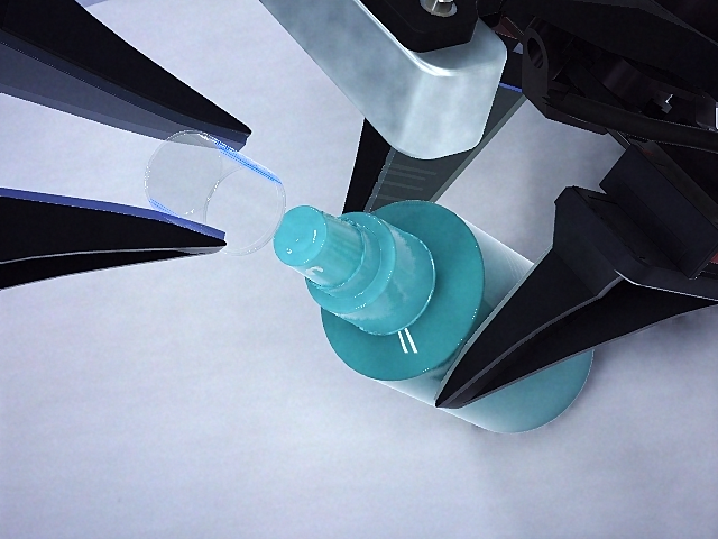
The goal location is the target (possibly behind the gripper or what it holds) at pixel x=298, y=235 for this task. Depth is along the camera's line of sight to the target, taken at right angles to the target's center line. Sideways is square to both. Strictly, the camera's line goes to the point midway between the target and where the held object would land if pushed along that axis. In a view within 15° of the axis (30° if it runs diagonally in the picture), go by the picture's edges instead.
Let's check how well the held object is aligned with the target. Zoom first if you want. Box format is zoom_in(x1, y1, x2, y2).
zoom_in(140, 80, 380, 320)
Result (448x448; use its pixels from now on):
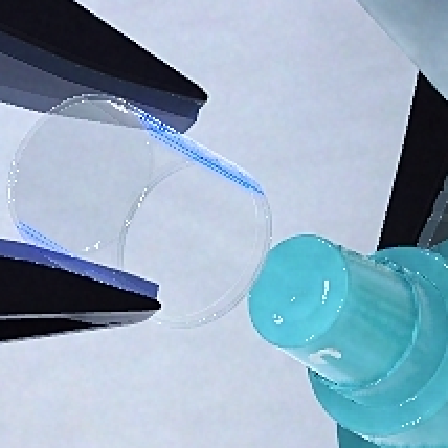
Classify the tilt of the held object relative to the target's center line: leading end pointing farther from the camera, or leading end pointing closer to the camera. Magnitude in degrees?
Farther, 3°
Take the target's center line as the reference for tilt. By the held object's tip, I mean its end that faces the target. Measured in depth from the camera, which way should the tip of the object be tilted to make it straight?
Toward the camera
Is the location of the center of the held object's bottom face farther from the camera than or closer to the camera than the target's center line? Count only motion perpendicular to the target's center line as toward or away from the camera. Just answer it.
Closer
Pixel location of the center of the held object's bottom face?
(194, 243)
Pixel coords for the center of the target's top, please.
(295, 289)
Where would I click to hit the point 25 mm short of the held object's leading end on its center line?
(78, 175)
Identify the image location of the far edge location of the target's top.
(253, 266)
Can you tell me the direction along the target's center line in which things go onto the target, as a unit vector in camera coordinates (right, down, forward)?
[0.51, 0.28, 0.82]
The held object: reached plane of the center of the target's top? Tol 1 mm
No
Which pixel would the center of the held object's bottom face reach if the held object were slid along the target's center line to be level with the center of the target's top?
(308, 304)
